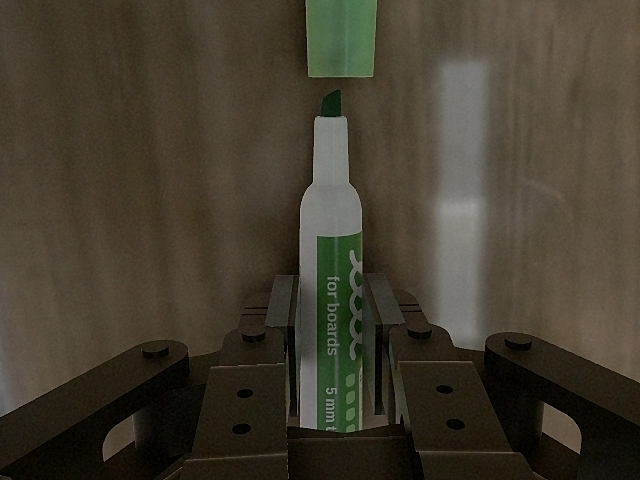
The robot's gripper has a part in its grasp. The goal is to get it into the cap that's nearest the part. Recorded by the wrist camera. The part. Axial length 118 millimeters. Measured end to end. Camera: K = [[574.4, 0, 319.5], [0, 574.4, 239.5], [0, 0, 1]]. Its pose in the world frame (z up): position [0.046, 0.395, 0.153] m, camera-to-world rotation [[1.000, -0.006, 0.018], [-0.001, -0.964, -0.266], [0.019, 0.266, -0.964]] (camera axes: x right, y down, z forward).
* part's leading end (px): [334, 89]
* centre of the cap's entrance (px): [340, 76]
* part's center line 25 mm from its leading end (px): [334, 190]
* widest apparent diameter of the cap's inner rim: 40 px
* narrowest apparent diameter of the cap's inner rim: 1 px
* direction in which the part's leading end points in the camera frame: [-0.01, -0.97, -0.25]
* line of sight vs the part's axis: 90 degrees
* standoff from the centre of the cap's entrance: 2.9 mm
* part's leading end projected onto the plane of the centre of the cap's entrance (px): [334, 76]
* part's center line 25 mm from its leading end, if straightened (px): [333, 190]

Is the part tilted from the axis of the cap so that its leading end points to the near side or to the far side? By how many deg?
far side, 1 degree

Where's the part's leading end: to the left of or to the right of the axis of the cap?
left

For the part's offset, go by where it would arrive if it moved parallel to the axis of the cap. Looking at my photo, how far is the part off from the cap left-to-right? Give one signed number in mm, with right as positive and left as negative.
-1.6 mm

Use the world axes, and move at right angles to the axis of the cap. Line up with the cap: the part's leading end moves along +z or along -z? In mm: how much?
Unclear from this view: probably between 9.0 mm -z and 10.0 mm +z. A closer look or another angle would help.

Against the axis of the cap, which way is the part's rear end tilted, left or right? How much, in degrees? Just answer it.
0 degrees

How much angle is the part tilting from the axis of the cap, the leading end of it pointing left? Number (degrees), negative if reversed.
0

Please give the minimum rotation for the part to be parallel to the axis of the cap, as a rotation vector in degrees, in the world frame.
[1, 0, 0]

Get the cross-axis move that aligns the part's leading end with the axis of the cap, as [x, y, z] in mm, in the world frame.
[1.5, 0.0, 0.3]
